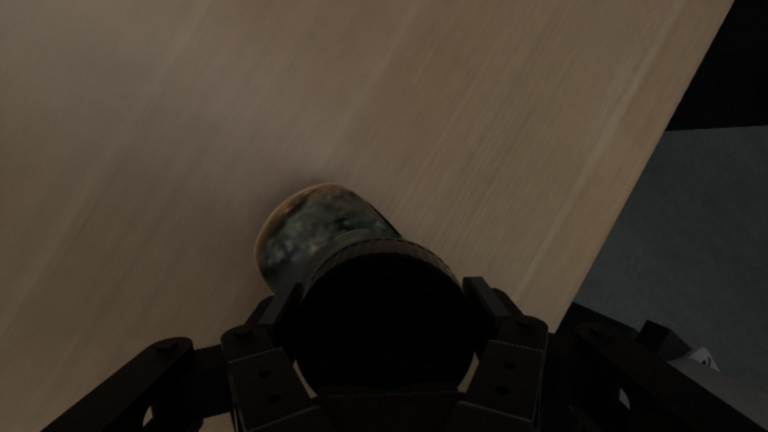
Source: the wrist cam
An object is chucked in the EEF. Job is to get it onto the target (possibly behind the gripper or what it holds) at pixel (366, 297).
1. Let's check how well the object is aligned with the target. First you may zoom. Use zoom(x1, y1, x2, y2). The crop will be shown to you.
zoom(250, 162, 520, 432)
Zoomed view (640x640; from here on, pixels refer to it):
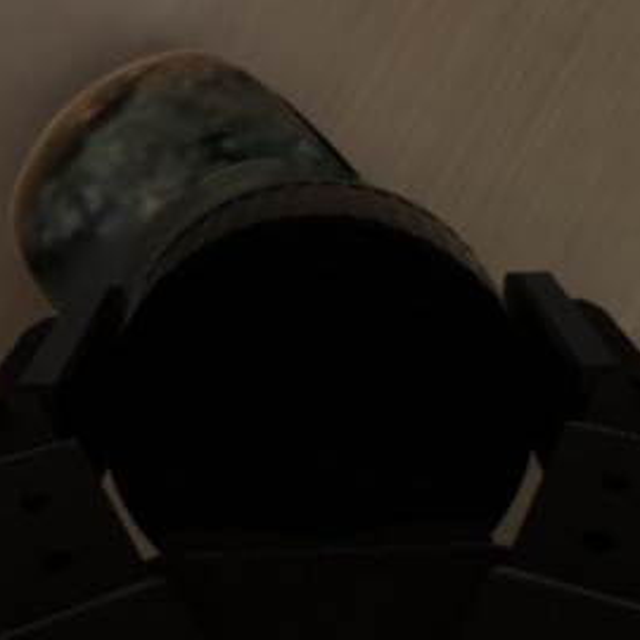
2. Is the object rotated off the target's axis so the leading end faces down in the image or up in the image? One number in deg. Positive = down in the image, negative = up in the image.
-1
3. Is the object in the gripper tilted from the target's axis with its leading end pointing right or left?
Right
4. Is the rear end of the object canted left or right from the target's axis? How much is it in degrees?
Left, 20°
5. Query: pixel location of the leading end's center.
(317, 364)
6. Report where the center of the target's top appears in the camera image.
(277, 320)
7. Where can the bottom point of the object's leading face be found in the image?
(317, 537)
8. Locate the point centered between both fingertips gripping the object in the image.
(316, 334)
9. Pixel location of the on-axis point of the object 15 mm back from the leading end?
(319, 408)
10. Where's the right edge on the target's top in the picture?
(425, 299)
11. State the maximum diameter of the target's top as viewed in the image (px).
338 px
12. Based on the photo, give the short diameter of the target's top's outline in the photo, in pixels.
296 px
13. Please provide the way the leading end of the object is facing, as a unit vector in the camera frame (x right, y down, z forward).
[-0.02, -0.18, 0.98]
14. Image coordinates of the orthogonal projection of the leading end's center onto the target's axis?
(318, 365)
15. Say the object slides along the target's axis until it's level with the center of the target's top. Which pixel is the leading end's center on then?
(276, 319)
